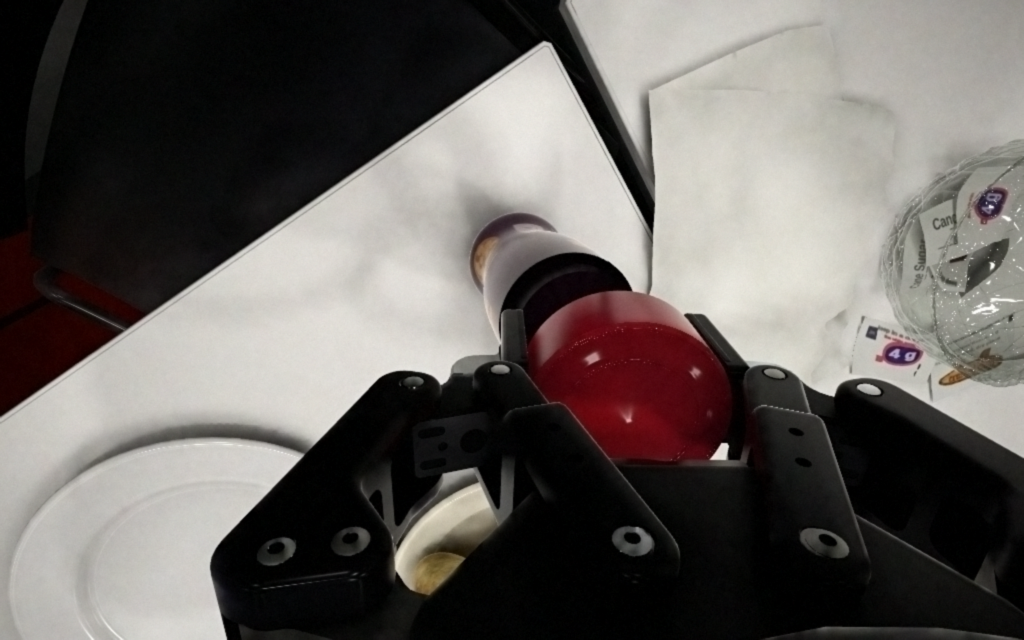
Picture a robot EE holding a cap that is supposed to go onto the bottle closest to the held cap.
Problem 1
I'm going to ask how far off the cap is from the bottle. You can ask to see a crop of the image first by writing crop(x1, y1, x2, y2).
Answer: crop(400, 150, 750, 500)
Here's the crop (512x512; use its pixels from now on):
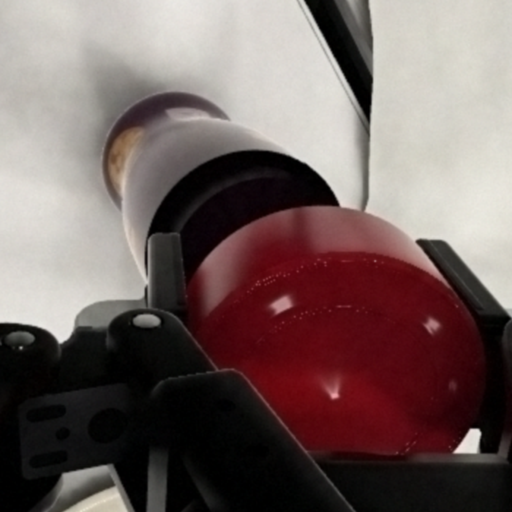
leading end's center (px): (310, 329)
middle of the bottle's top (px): (261, 268)
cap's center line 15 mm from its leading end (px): (325, 373)
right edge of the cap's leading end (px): (443, 330)
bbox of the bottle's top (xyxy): [169, 178, 350, 353]
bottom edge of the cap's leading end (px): (301, 439)
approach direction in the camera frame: [-0.18, -0.32, 0.93]
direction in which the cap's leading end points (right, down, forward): [-0.01, -0.40, 0.92]
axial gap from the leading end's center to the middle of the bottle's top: 32 mm
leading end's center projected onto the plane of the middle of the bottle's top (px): (260, 269)
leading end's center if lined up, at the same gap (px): (312, 328)

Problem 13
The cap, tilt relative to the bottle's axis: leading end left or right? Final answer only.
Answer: right

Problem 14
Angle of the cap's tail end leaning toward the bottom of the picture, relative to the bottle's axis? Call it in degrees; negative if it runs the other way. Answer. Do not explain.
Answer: 4

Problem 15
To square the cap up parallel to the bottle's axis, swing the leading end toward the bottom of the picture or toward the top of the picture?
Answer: down

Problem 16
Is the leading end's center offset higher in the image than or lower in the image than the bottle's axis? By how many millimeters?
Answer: 0 mm
